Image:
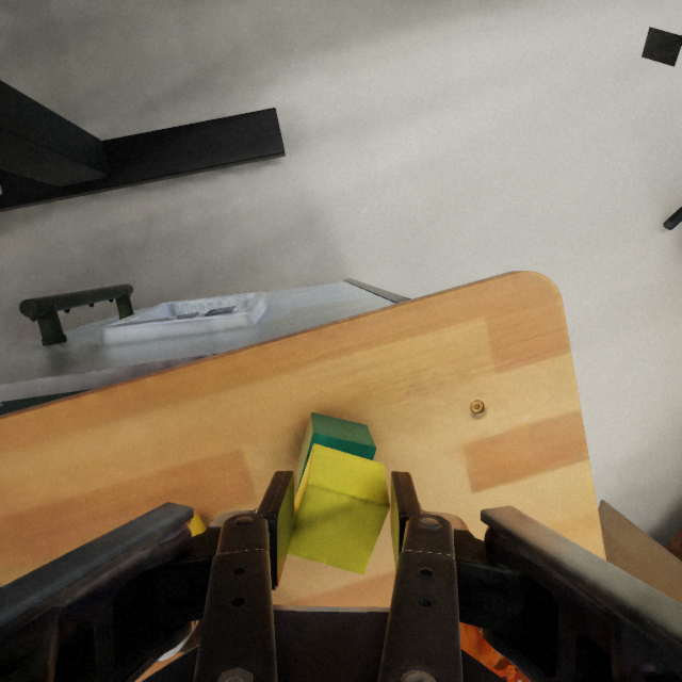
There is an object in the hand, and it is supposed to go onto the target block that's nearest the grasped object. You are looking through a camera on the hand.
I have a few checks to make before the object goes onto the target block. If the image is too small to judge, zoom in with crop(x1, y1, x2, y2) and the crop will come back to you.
crop(230, 400, 430, 600)
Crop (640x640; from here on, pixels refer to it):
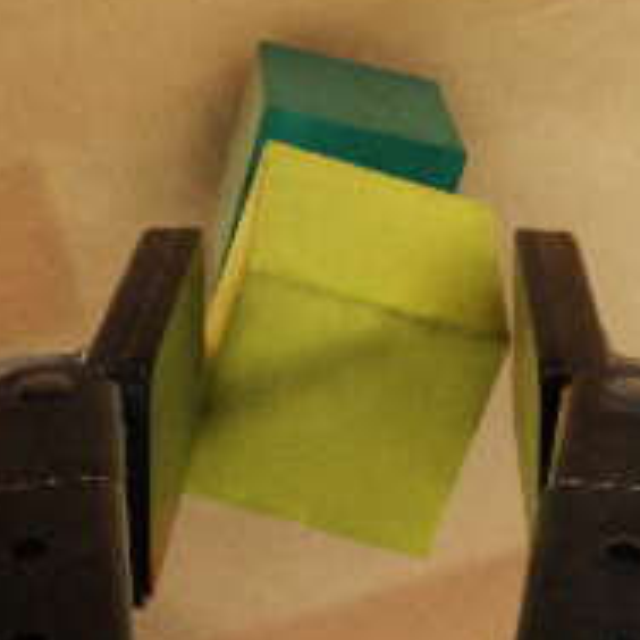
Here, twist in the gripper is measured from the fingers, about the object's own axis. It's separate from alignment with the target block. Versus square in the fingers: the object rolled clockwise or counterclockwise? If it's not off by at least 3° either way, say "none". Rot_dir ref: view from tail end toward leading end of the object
Clockwise
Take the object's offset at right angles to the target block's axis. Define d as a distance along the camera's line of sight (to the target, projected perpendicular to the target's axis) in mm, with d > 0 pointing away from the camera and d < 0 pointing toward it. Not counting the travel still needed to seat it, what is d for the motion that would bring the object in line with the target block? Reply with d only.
3.2
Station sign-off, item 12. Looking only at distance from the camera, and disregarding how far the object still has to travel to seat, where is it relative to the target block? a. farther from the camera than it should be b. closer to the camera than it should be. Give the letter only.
b
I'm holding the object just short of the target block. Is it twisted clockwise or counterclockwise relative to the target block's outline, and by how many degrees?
Clockwise, 2 degrees.
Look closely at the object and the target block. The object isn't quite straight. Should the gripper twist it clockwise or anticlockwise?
anticlockwise
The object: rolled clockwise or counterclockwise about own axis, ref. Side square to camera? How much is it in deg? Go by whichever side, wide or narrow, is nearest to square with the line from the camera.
Clockwise, 15°
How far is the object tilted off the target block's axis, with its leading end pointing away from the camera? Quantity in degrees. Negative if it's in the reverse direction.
-3
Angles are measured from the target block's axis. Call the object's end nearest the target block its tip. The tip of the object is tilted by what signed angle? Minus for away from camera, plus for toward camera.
+3°
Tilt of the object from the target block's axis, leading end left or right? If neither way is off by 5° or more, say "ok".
Right
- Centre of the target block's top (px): (340, 228)
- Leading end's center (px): (345, 270)
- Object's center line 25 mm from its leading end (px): (340, 395)
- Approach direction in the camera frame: [-0.09, -0.17, 0.98]
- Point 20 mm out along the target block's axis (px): (352, 300)
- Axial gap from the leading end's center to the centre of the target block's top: 18.2 mm
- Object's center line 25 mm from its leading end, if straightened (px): (364, 380)
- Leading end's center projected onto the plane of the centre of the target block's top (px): (334, 207)
